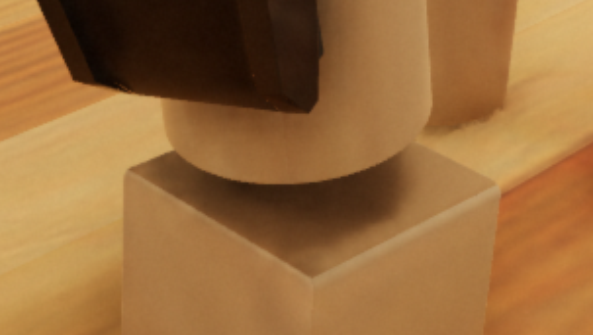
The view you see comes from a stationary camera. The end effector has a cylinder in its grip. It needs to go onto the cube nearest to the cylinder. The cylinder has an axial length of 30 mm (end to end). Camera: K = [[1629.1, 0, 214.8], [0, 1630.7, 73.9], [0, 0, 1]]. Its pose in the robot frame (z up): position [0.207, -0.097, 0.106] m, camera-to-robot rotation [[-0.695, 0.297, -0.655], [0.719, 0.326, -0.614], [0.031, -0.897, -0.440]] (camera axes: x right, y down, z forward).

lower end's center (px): [297, 111]
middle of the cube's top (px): [312, 173]
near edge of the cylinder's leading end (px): [293, 185]
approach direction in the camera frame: [-0.03, 0.90, 0.44]
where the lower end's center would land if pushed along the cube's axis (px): [294, 164]
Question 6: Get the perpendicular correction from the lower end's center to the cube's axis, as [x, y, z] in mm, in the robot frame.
[0.1, 2.7, 0.0]
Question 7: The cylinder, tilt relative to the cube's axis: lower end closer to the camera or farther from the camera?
farther
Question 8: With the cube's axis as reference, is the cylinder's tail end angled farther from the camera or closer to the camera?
closer
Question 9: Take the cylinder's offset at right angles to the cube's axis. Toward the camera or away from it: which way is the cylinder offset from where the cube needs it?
Away
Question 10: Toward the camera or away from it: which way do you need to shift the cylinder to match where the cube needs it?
Toward
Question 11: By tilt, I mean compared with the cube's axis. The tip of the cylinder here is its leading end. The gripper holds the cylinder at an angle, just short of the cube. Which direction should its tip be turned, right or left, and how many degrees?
Left, 8 degrees
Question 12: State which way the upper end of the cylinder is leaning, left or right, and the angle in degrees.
Left, 8 degrees
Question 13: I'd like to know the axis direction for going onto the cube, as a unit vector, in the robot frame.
[0.00, 0.00, -1.00]
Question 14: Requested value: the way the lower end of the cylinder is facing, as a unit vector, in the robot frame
[-0.14, 0.07, -0.99]
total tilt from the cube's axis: 9 degrees
